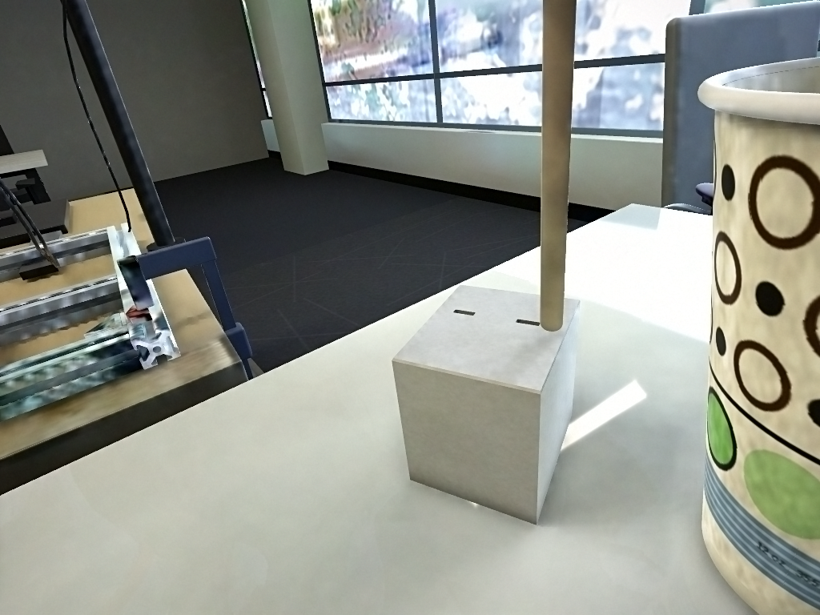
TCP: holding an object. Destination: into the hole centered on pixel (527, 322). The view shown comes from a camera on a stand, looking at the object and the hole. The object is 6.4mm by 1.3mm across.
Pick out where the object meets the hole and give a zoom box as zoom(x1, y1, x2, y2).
zoom(470, 200, 640, 370)
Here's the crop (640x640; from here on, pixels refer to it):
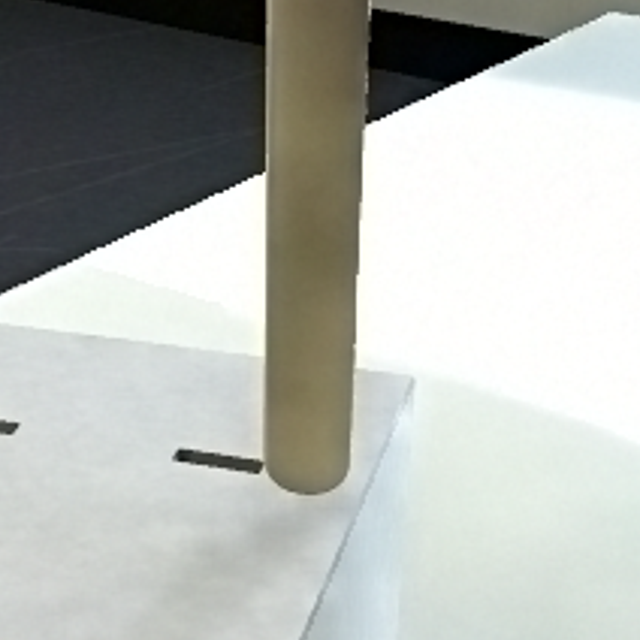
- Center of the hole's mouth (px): [218, 460]
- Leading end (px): [306, 491]
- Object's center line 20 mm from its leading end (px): [311, 266]
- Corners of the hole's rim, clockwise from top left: [178, 447], [266, 461], [259, 474], [170, 460]
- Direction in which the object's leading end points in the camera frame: [0.14, 0.83, 0.54]
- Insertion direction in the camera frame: [0.11, 0.88, 0.47]
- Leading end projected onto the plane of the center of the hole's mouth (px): [305, 504]

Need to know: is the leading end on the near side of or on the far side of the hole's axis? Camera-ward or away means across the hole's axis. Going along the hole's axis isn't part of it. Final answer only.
Near side

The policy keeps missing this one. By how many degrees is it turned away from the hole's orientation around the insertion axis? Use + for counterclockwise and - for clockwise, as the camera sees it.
10°

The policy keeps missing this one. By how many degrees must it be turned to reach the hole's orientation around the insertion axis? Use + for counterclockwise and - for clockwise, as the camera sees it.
-10°

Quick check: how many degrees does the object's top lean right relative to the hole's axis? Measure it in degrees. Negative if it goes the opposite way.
-1

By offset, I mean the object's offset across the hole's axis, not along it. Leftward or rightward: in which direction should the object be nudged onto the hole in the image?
Leftward

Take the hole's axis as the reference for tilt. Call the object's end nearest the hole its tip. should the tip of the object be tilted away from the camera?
no

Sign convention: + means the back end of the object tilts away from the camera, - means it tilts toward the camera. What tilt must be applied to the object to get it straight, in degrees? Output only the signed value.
+5
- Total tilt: 5°
